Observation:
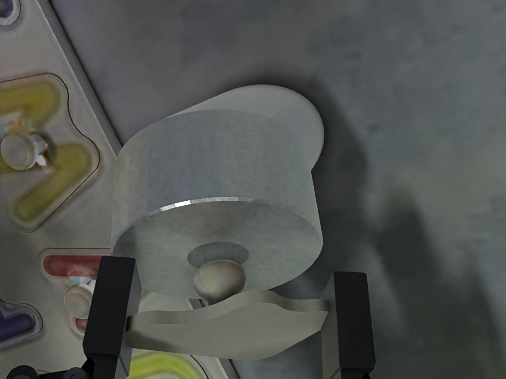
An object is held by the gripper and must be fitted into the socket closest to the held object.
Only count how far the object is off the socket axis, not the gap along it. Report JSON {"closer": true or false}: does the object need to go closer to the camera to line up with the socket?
{"closer": false}
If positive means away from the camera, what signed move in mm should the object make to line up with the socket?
+2 mm
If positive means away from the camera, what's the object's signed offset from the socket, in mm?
-2 mm
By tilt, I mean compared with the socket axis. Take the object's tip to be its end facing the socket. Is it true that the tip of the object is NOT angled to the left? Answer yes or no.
no
